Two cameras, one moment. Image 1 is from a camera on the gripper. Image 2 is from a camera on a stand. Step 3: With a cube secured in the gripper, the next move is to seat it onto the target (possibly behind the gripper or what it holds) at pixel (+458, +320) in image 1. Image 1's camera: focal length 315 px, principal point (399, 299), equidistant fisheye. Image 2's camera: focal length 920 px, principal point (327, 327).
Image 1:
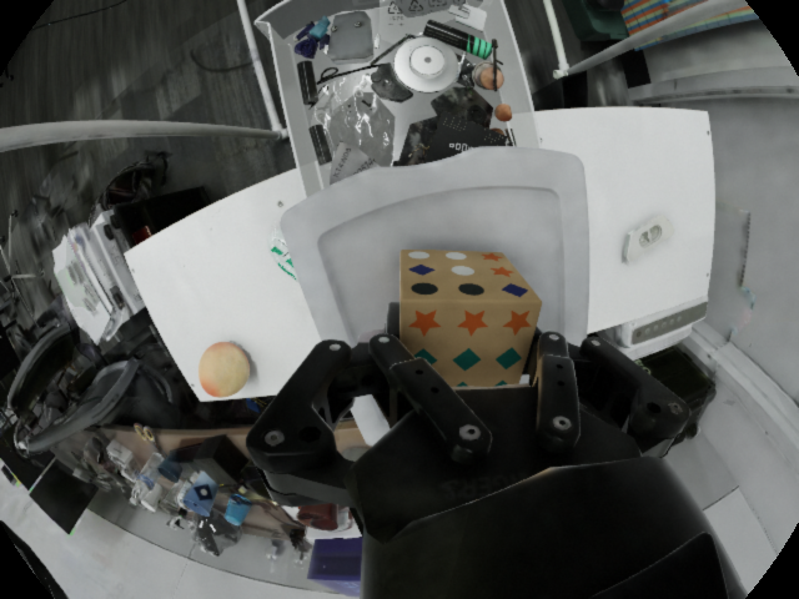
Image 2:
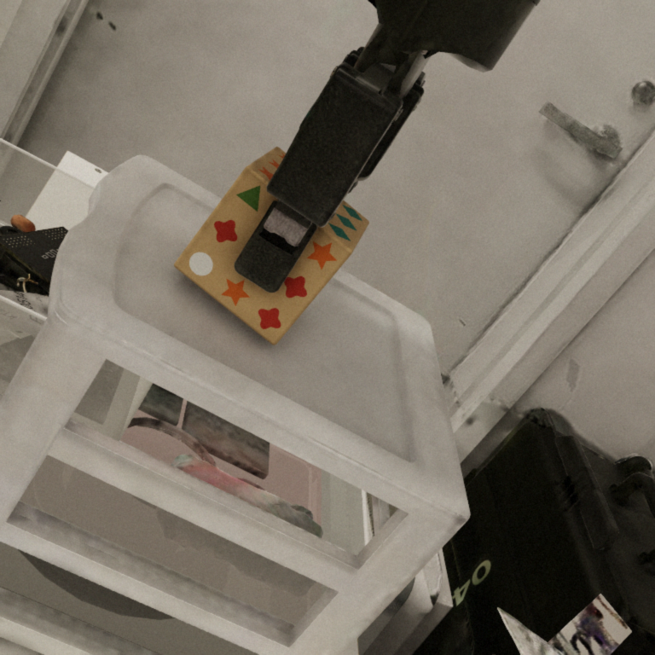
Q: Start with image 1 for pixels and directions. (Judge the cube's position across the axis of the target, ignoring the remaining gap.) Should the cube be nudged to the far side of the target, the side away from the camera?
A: Yes
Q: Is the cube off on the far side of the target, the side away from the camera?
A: No
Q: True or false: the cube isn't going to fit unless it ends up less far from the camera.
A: False
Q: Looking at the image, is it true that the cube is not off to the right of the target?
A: Yes
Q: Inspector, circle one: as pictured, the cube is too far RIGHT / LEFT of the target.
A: Left
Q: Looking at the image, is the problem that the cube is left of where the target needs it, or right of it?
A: It's left of it.
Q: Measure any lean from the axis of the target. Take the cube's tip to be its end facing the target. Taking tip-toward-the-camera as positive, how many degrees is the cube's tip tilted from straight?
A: 5 degrees
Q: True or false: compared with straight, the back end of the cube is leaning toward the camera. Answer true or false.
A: false
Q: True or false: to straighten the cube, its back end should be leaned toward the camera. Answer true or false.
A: true
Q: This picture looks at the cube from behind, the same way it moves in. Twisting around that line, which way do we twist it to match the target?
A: Counterclockwise.
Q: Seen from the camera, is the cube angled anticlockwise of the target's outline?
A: No
